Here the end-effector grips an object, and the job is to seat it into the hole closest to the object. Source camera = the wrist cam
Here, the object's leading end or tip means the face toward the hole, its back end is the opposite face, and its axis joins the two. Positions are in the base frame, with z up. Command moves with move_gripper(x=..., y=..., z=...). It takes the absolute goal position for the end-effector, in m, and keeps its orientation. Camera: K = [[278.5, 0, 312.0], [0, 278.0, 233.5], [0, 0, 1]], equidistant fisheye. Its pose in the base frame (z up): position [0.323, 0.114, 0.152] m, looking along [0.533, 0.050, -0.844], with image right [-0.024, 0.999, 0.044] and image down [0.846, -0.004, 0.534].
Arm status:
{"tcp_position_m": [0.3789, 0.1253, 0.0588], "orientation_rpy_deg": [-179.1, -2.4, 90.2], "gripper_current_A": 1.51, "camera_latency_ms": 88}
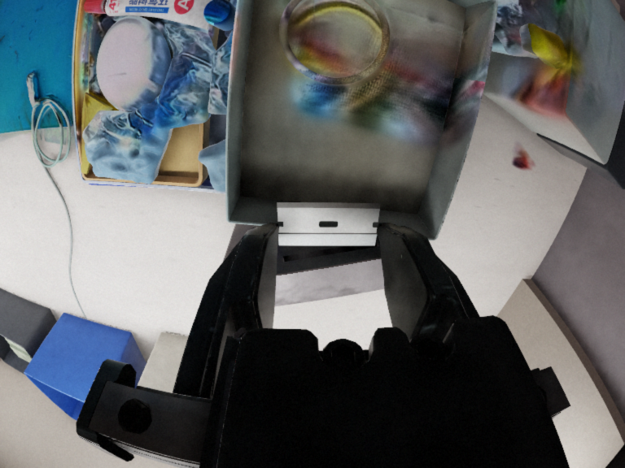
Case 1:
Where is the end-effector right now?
[0.3789, 0.1253, 0.0588]
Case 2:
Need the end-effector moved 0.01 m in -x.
move_gripper(x=0.3689, y=0.1253, z=0.0588)
